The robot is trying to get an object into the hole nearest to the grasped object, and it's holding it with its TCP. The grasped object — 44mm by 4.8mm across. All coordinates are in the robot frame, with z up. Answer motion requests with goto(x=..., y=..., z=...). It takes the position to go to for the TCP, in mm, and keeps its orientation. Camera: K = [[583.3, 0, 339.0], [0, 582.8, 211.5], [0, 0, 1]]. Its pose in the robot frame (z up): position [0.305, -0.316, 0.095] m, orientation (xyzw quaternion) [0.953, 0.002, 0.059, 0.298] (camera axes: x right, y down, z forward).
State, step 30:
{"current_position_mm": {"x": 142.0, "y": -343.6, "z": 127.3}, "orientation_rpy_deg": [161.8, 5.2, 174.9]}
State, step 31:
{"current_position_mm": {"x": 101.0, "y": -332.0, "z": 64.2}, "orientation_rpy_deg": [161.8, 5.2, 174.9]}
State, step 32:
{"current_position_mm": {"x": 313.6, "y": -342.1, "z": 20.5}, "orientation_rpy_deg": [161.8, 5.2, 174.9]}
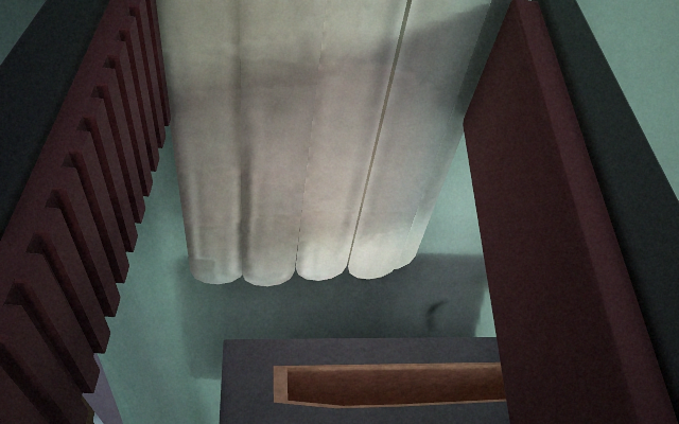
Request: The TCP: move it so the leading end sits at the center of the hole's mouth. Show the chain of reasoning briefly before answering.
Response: Now at {"x": 313.6, "y": -342.1, "z": 20.5}
Move by {"x": 19.4, "y": -12.4, "z": 19.0}
x: 313.6 + 19.4 = 333.0
y: -342.1 - 12.4 = -354.5
z: 20.5 + 19.0 = 39.5
=> goto(x=333.0, y=-354.5, z=39.5)
